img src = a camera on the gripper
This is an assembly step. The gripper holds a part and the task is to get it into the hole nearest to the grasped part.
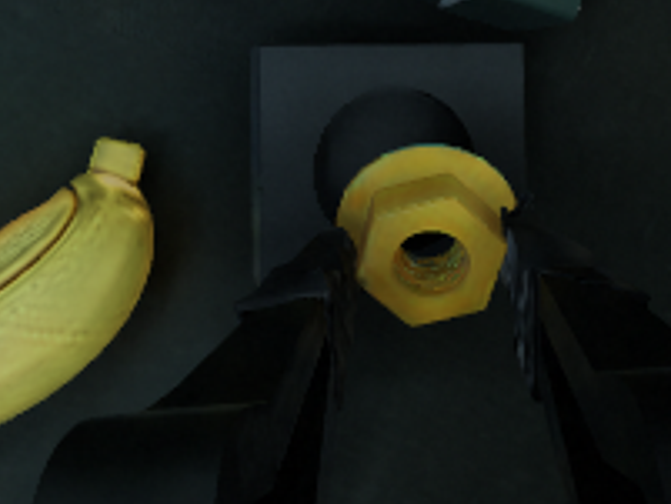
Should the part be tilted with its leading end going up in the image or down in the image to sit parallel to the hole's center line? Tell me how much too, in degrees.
22 deg down
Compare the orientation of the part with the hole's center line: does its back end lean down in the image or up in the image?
Down
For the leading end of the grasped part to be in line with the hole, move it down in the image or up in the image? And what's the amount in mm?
8 mm up
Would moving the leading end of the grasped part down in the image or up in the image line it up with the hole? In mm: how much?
8 mm up
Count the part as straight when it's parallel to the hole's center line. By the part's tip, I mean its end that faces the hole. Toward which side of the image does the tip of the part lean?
Right
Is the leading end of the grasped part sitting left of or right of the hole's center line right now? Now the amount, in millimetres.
0 mm
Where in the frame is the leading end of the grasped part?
(427, 226)
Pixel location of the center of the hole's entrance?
(396, 170)
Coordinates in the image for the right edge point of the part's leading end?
(518, 232)
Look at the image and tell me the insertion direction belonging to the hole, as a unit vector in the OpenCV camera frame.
[-0.22, 0.03, 0.97]
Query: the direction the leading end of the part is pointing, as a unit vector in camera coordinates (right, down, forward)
[-0.01, -0.35, 0.94]
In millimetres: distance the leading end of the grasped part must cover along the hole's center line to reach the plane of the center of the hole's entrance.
Hard to tell from nearly end-on: about 13 to 33 mm. A look from the side would settle it.
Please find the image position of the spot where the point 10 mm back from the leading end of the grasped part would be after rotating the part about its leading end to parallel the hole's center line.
(442, 235)
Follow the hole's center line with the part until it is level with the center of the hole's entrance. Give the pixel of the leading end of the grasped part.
(398, 208)
